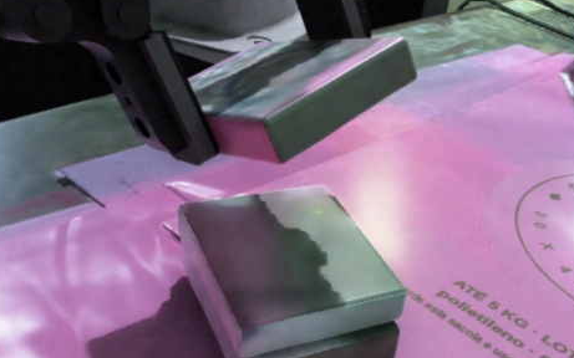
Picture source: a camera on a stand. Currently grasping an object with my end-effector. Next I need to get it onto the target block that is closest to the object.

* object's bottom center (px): (278, 113)
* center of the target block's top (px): (289, 244)
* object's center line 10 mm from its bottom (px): (265, 84)
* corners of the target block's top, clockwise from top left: (175, 201), (325, 181), (411, 289), (240, 330)
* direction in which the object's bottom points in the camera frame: [0.28, 0.81, 0.51]
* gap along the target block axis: 46.9 mm
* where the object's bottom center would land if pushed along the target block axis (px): (269, 230)
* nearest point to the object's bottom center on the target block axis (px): (300, 126)
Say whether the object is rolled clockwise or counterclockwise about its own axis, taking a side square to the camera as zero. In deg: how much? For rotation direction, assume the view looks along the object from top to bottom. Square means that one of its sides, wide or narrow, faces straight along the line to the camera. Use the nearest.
counterclockwise, 29.2°
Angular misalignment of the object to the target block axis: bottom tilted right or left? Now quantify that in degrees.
right, 26.6°
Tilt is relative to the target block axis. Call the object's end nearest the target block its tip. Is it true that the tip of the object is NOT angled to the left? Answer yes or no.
yes
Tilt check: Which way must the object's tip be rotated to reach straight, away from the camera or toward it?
The tip must be rotated 7.9° away from the camera.
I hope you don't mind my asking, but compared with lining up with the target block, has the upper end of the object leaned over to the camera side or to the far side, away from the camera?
Far side
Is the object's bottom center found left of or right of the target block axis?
left
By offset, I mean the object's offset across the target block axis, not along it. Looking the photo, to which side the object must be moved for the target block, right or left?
Right
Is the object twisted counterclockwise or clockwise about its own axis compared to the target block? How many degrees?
counterclockwise, 16.4°
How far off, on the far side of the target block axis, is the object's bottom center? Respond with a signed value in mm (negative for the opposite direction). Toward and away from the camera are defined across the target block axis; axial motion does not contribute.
7.5
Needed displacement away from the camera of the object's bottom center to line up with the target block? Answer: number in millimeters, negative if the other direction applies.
-7.5
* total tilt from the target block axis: 27.7°
